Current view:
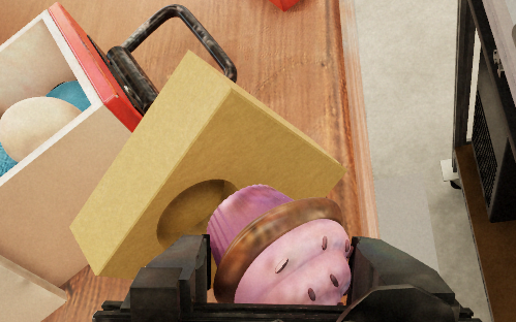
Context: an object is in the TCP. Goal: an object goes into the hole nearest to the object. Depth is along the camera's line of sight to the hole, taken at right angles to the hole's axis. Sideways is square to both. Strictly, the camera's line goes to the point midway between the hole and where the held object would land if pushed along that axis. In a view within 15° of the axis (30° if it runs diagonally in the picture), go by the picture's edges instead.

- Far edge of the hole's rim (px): [218, 237]
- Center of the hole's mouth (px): [200, 217]
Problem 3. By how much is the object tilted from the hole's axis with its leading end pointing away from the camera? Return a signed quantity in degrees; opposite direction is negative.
-2
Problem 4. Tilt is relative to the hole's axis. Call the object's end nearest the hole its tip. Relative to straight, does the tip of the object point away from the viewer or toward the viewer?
toward
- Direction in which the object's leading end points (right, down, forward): [-0.56, -0.67, 0.49]
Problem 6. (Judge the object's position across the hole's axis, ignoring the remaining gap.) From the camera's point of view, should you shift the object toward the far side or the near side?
The far side
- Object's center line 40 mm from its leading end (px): [306, 294]
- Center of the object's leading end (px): [241, 215]
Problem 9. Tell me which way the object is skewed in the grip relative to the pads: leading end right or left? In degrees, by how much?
Left, 35°
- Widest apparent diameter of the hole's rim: 95 px
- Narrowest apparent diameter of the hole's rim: 58 px
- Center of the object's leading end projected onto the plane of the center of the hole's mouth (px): [211, 180]
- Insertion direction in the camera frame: [-0.57, -0.64, 0.52]
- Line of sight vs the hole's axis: 52°
